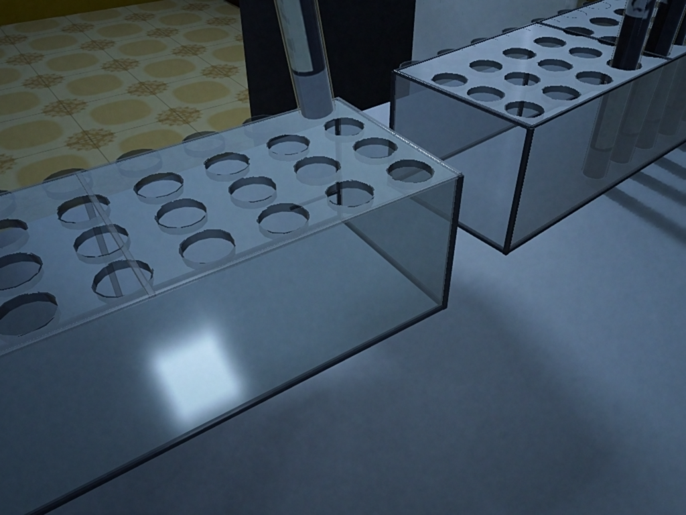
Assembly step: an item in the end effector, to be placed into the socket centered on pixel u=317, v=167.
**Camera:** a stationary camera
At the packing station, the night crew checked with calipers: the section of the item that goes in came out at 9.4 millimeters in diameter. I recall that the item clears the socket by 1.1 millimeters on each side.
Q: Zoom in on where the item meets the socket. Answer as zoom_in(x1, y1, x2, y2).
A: zoom_in(180, 0, 470, 290)
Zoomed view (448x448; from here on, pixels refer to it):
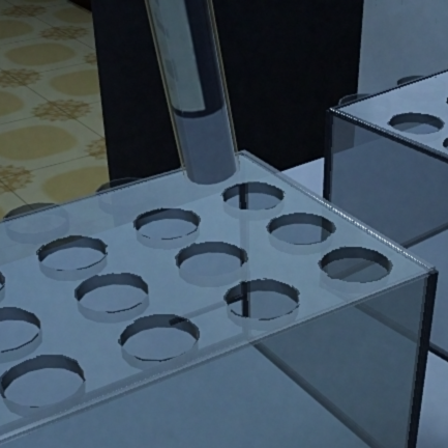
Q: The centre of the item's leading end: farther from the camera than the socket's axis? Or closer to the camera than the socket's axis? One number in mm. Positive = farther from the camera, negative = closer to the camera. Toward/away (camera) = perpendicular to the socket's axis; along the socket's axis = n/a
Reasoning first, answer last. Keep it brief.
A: Lower end at [212, 171], socket at [211, 258]
Gap along the axis ≈ 13.2 mm
Pushed straight in, it lands at [214, 242]
Its miss has a component of 16.5 px farther from the camera
Scale that way ≈ 2.82 px/mm
Offset = 16.5 / 2.82 = 5.9 mm
So: 5.9
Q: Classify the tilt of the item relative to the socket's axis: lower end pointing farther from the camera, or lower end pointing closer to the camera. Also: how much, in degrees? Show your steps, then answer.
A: If it were straight, the item would be seen about 66° from end-on
It's seen about 59° from end-on
Its top leans 66 - 59 = 7° closer to the camera, so its lower end points farther from the camera
So: farther, 7°
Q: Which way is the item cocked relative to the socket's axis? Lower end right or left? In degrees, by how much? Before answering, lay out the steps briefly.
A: Lower end at [212, 171]
20 mm back along its center line: [189, 55]
If it were straight, that would be at [208, 47]
The difference has a component of 19.2 px left
At about 6.58 px/mm, that's 19.2 / 6.58 = 2.9 mm
Its top leans asin(2.9 / 20) = 8° that way, so its lower end points right
So: right, 8°
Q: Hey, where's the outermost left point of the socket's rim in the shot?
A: [177, 259]
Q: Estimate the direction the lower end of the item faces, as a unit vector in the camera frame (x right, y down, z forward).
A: [0.14, 0.70, 0.70]
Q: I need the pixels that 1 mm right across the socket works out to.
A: 5.9
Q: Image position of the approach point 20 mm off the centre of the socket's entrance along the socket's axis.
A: [208, 146]
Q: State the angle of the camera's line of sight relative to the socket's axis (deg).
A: 61°
